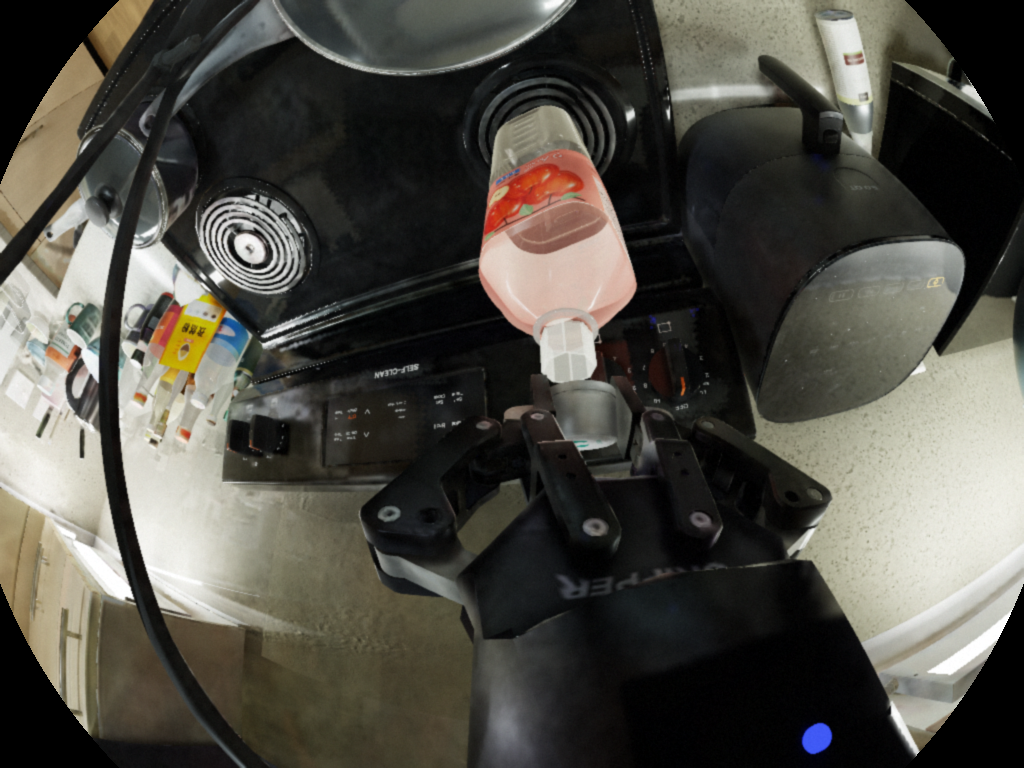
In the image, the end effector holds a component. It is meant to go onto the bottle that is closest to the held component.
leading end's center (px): (580, 392)
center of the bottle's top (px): (568, 368)
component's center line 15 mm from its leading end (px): (582, 425)
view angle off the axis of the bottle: 54 deg
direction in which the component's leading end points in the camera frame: [0.01, -0.93, 0.38]
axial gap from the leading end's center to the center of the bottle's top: 14 mm
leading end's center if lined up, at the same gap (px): (570, 393)
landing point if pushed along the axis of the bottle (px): (577, 367)
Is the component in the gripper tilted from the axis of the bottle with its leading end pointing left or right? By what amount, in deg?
right, 2 deg
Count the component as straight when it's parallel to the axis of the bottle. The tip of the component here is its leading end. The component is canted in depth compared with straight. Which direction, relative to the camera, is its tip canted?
Toward the camera
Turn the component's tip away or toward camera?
away
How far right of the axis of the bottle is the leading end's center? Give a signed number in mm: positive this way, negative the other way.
4
